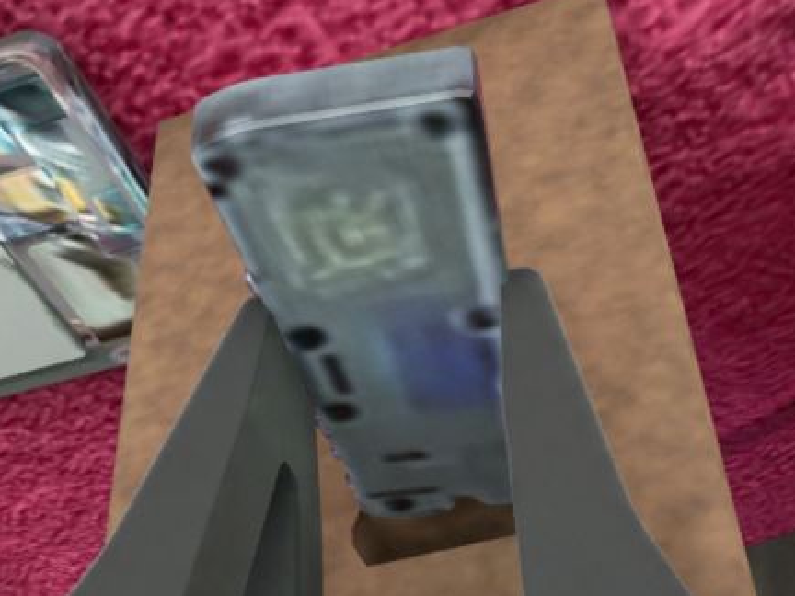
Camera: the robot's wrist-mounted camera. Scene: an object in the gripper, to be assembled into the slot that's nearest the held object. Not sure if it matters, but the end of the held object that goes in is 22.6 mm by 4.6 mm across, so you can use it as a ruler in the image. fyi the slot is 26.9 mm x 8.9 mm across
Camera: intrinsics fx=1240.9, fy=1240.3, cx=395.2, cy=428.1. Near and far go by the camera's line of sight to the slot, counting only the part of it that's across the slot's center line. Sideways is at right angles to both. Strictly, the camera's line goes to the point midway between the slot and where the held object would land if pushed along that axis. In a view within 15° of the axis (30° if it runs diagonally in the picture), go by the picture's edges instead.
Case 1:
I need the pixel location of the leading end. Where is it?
(453, 497)

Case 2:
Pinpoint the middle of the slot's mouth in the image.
(460, 514)

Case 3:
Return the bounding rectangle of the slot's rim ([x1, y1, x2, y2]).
[351, 457, 578, 570]

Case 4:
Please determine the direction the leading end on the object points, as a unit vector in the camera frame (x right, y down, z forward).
[0.19, 0.49, 0.85]

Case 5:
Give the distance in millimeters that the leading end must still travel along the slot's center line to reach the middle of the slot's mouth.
0.8 mm

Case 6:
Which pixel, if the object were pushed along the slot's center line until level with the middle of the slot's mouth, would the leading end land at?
(455, 501)

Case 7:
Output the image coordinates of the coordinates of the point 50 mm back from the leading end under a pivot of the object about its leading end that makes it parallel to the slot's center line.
(287, 191)

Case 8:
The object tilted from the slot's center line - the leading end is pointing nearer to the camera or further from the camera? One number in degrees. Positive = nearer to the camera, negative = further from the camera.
-10

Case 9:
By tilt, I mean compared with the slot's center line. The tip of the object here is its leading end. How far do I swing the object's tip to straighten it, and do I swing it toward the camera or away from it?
10°, toward the camera

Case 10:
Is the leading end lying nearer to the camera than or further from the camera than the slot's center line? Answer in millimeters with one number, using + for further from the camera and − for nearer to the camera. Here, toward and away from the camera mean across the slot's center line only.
2.0

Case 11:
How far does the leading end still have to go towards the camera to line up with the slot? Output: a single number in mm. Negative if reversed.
2.0

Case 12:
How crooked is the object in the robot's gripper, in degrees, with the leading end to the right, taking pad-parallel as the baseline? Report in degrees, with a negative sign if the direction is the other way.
1
